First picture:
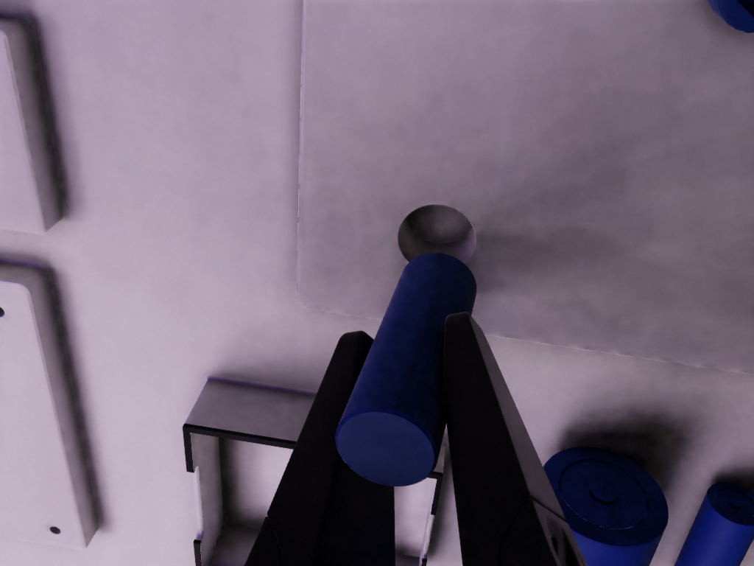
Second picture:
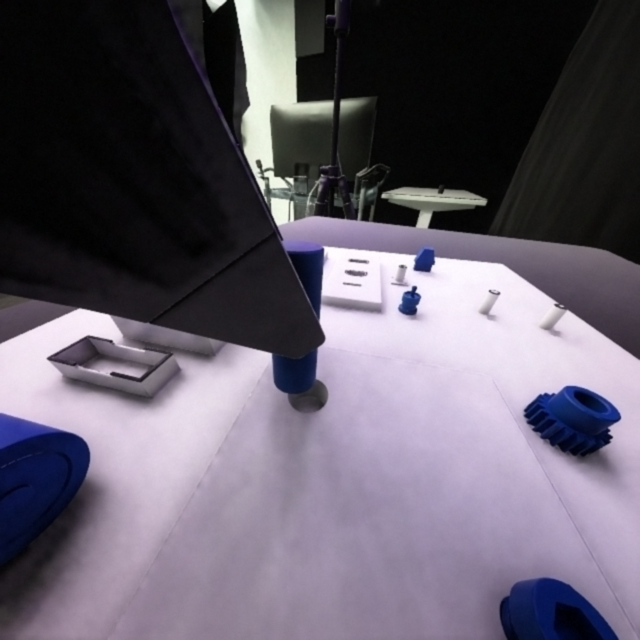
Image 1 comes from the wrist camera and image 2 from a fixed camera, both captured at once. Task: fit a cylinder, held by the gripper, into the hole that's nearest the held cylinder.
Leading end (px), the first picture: x=438, y=285
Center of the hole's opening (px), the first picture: x=436, y=240
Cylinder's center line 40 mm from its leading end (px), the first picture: x=397, y=410
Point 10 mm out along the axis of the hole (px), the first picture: x=433, y=263
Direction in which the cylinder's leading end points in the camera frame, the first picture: [0.24, -0.51, 0.83]
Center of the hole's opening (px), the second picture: x=308, y=393
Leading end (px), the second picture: x=294, y=378
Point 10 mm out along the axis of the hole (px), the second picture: x=308, y=378
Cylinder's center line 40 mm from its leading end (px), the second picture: x=294, y=278
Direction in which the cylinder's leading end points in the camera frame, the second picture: [-0.06, 0.87, 0.49]
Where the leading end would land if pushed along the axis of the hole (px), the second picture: x=295, y=394
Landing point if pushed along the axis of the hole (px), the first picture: x=441, y=260
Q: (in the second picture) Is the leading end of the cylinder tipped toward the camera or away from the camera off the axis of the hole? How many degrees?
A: Toward, 5.4°
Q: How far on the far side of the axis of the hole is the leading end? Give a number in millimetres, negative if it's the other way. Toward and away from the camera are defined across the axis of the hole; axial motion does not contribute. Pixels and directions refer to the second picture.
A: -0.1
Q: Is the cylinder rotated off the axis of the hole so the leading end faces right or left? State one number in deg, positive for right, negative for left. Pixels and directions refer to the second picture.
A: -2.1
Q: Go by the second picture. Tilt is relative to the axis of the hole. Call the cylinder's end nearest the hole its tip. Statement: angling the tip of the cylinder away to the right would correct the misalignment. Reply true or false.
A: true
